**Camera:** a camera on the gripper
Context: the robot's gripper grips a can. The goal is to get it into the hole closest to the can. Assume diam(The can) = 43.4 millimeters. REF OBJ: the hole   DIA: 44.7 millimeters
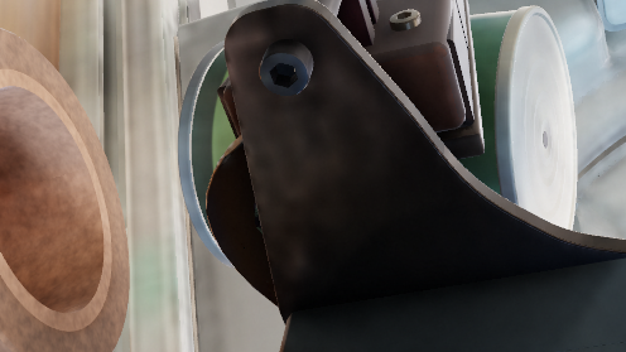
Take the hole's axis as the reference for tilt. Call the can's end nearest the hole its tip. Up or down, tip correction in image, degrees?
Down 11.7°
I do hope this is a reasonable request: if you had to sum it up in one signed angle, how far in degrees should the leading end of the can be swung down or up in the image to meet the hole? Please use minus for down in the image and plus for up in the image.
-11.7°
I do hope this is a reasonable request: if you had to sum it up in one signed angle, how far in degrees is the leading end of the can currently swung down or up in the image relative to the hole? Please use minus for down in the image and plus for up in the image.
+11.7°
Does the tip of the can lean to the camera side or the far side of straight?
It leans to the far side, by 19.2°.
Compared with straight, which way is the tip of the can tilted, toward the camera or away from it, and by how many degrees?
Away from the camera, 19.2°
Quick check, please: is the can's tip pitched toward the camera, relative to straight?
No
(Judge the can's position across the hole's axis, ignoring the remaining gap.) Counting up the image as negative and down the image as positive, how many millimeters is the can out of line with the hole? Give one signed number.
+3 mm
